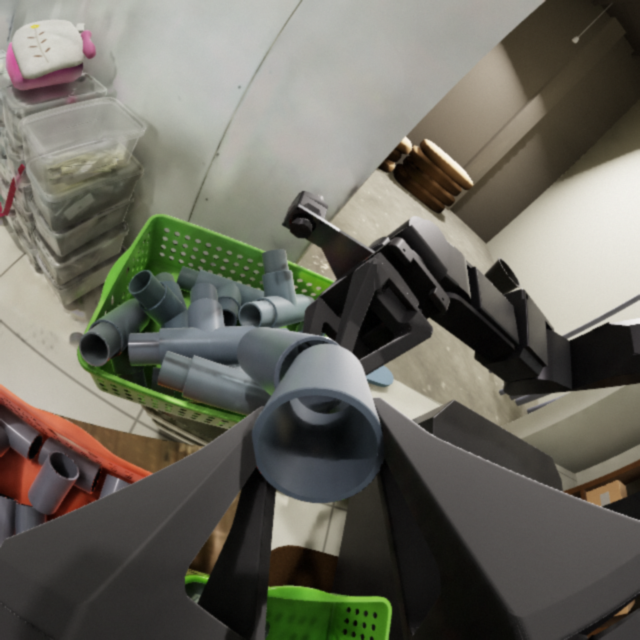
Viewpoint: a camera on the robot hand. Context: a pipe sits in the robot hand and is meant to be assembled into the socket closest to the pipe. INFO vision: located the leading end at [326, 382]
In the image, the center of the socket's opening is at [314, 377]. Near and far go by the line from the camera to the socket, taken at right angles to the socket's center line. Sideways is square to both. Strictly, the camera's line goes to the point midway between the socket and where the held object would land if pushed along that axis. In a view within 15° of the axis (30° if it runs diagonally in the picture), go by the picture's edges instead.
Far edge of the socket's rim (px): [343, 390]
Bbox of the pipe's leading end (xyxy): [287, 343, 365, 417]
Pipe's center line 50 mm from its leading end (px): [318, 439]
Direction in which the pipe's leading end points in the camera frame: [0.06, -0.09, 0.99]
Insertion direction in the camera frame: [-0.42, -0.02, 0.91]
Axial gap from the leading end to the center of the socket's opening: 0.0181 m
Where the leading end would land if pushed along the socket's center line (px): [308, 374]
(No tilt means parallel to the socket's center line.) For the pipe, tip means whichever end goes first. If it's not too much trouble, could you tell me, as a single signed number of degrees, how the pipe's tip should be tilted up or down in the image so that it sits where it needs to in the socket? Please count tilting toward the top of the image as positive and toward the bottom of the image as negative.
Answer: -16°
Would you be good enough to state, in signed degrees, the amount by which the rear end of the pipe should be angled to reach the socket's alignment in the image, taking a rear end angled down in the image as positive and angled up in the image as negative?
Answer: -16°
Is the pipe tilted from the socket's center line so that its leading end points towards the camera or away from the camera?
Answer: Away
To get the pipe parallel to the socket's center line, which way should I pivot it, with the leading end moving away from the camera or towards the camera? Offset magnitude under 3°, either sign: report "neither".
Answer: Towards
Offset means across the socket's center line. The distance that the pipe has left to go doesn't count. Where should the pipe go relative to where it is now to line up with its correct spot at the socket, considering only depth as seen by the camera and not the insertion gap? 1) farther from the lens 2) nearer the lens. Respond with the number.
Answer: 1
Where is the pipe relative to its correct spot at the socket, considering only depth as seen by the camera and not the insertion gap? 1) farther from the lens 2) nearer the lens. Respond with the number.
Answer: 2
